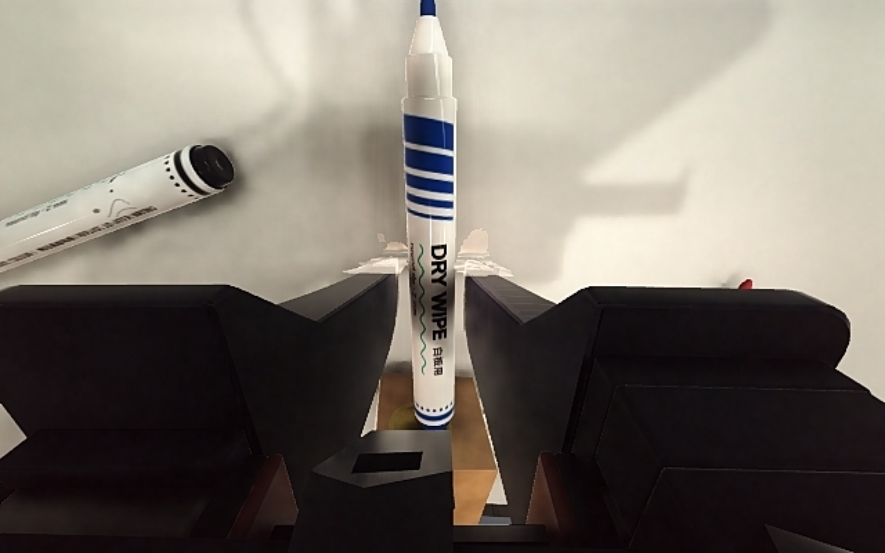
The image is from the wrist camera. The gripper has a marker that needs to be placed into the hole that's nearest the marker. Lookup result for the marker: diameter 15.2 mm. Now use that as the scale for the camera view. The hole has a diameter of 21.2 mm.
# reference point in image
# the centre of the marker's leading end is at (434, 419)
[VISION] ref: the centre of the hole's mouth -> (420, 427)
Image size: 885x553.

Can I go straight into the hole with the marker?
Not yet. Swing the marker's rear end 10.6° right and 3.0° to the near side, pivoting on its leading end. Shift the marker 4.7 mm left. Then push it straight in.
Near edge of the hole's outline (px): (415, 450)
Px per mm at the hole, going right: 2.5
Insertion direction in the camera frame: [-0.17, 0.88, 0.43]
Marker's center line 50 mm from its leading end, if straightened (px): (459, 313)
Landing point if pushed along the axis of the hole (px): (432, 427)
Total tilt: 11.0°
